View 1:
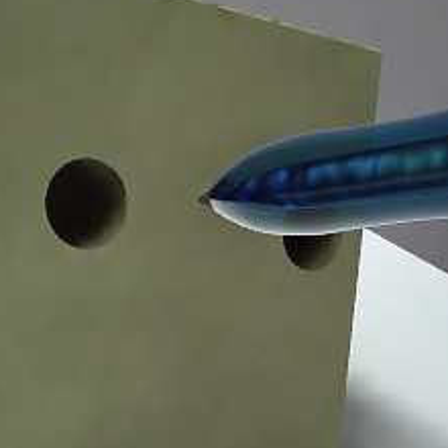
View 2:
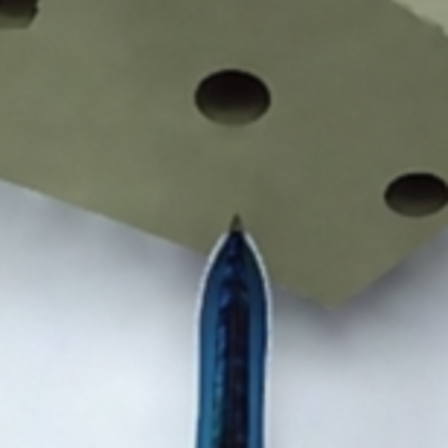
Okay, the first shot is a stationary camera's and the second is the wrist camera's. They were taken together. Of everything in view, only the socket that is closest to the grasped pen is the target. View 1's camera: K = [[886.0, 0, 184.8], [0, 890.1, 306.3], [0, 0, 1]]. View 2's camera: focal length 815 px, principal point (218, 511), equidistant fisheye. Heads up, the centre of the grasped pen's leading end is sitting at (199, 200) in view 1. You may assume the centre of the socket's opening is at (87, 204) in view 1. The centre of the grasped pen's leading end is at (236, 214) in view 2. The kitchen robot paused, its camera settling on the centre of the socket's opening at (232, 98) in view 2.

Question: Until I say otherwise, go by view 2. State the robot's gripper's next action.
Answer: Swing the grasped pen's tail end 4° away from the camera, pivoting on its leading end. Move the grasped pen 1.6 mm left. Then push it straight in.
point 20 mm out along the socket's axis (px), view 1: (157, 204)
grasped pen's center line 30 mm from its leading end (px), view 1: (377, 175)
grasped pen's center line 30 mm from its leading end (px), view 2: (231, 378)
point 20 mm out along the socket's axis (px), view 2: (227, 179)
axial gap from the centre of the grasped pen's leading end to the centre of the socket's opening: 27.3 mm
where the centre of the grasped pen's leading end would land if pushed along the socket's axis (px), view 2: (242, 99)
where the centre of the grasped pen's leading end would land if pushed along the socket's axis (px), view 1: (97, 200)
